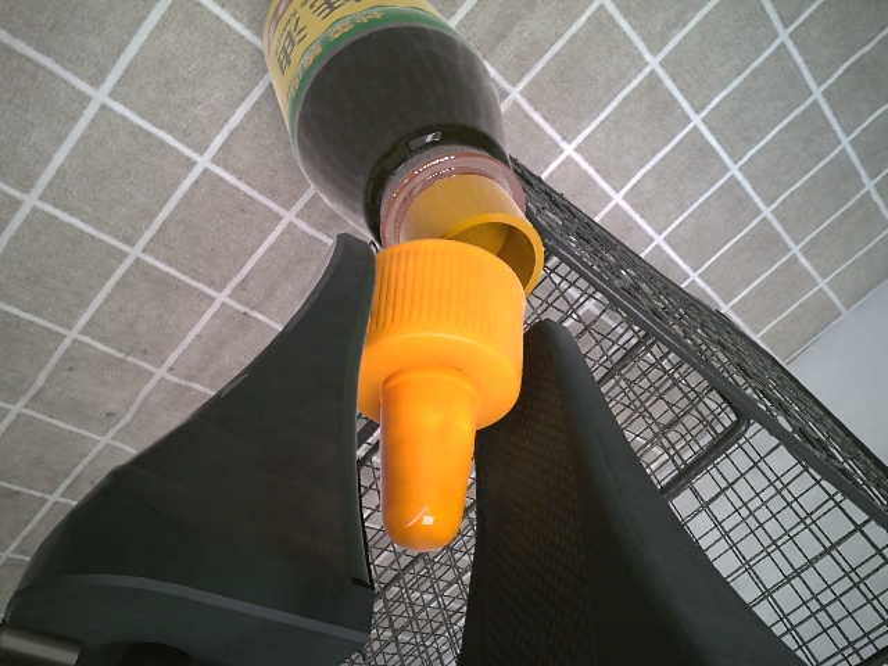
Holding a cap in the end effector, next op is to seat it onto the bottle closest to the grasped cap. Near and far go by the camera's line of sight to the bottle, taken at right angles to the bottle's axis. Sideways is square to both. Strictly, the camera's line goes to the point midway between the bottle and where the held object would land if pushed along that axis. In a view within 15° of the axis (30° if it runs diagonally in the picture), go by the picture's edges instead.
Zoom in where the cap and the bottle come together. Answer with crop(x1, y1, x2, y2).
crop(280, 166, 780, 666)
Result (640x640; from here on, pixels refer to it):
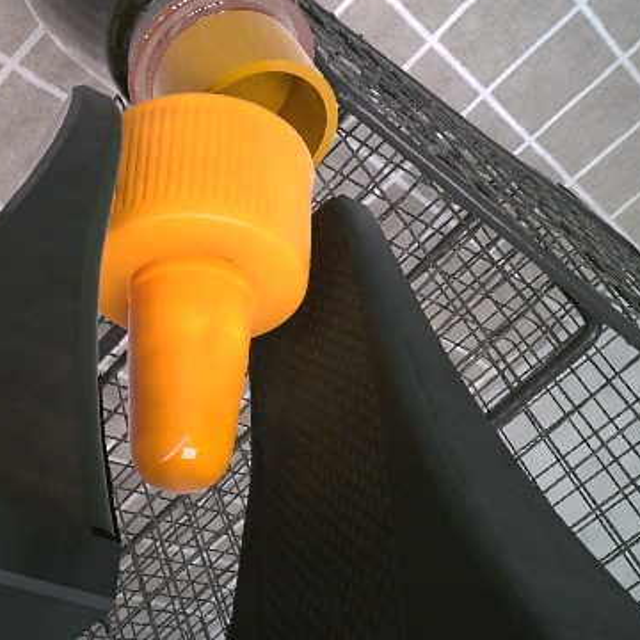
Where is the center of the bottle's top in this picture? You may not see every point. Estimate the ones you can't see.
[259, 134]
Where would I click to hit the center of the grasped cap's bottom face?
[201, 173]
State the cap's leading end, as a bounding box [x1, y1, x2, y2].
[89, 89, 313, 241]
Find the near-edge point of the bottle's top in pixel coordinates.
[228, 71]
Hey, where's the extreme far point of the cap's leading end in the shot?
[241, 238]
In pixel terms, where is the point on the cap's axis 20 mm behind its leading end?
[193, 289]
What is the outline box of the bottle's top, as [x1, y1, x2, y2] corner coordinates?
[179, 60, 338, 201]
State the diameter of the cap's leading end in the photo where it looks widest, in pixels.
224
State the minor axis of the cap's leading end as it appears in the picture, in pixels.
151
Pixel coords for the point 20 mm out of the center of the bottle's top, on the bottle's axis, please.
[308, 217]
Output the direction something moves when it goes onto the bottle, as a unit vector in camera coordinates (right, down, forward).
[-0.28, -0.61, 0.74]
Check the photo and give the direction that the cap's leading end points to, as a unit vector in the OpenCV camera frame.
[0.04, -0.77, 0.64]
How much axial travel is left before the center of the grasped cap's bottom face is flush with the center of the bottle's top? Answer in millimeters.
6 mm
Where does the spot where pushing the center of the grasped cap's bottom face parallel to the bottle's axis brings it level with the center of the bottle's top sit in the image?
[190, 150]
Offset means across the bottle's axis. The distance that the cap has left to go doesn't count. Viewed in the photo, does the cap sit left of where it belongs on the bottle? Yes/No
Yes
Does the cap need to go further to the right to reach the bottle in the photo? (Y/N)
Y
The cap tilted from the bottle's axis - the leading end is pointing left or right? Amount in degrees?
21 degrees right
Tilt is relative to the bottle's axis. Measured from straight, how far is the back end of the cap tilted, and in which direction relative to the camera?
3°, away from the camera
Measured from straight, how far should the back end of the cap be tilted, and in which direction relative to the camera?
3°, toward the camera
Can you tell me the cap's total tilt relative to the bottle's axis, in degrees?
22
